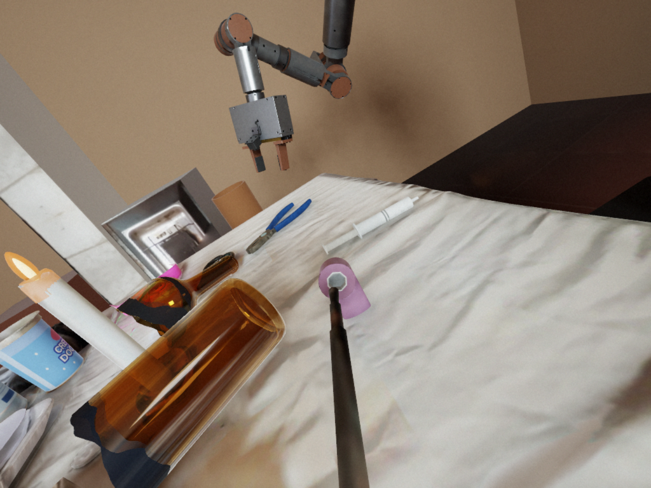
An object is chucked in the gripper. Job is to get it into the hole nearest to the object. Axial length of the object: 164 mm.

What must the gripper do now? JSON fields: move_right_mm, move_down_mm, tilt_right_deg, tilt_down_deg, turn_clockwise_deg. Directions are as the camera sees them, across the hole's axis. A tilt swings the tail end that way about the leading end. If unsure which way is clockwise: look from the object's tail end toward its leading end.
{"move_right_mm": 3.2, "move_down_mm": -0.4, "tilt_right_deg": -1, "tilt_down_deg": -13, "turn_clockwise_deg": 0}
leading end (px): [333, 290]
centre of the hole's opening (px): [337, 281]
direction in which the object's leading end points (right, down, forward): [-0.02, -0.31, 0.95]
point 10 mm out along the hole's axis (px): [337, 284]
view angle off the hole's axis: 13°
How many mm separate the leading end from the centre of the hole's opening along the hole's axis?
Can't tell exactly from nearly end-on: probably 10 to 34 mm. A side view would help.
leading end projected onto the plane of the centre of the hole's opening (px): [332, 282]
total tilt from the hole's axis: 13°
